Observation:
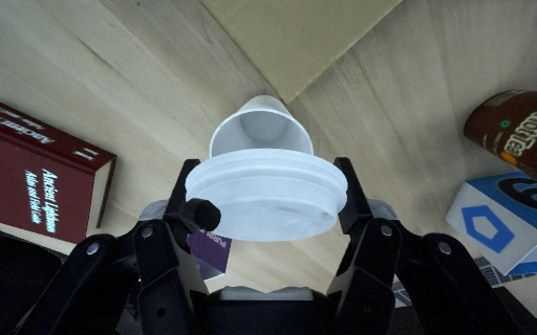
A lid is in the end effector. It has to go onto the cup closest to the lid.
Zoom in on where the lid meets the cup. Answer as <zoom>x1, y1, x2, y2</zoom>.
<zoom>150, 65, 420, 335</zoom>
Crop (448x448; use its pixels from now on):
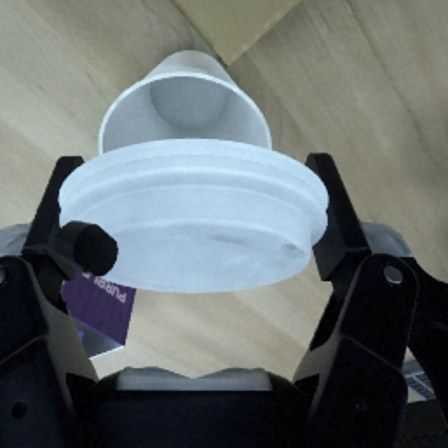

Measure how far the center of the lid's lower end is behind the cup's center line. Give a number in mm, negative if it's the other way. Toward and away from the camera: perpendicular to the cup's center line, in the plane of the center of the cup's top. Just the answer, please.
0

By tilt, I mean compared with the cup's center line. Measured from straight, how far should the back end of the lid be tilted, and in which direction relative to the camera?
21°, toward the camera

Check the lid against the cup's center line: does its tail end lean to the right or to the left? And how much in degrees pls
right, 2 degrees
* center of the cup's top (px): (185,158)
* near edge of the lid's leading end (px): (204,138)
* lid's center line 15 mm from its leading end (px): (193,267)
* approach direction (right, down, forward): [0.01, -0.56, 0.83]
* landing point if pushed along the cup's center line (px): (195,158)
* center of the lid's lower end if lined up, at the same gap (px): (180,221)
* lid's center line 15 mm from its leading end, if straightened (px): (193,258)
